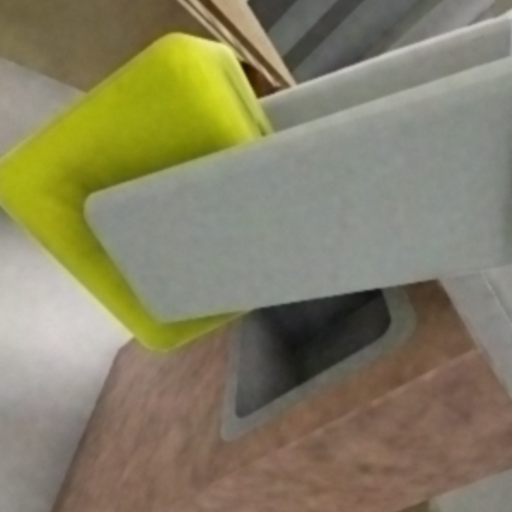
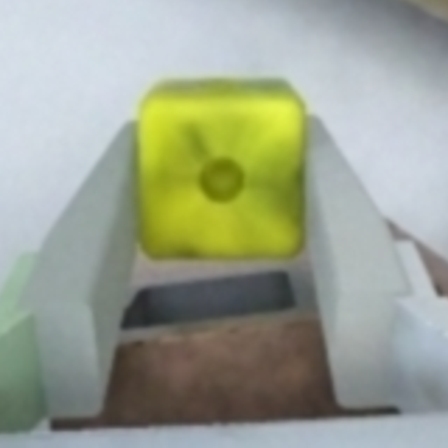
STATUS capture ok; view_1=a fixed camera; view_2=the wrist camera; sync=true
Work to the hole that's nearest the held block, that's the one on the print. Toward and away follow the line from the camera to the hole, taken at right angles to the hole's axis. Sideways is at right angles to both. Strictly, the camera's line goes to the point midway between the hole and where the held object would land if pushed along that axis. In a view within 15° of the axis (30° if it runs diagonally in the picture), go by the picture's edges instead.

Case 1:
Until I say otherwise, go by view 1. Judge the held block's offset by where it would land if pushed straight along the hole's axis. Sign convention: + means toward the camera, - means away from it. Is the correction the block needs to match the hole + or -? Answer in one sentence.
The correction is +.

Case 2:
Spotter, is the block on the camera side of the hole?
No

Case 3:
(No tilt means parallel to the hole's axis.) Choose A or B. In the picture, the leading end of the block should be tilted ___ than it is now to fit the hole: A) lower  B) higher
B

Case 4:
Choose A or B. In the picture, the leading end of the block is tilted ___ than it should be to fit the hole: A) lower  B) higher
A

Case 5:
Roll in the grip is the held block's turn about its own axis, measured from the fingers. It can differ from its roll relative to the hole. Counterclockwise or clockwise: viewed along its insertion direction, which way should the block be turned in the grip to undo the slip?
It should be turned clockwise in the grip.

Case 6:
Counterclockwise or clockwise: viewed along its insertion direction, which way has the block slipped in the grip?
It has slipped counterclockwise in the grip.

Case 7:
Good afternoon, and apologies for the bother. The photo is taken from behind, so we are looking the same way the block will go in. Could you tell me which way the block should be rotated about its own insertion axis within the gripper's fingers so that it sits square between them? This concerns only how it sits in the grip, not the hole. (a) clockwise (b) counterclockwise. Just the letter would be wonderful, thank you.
a
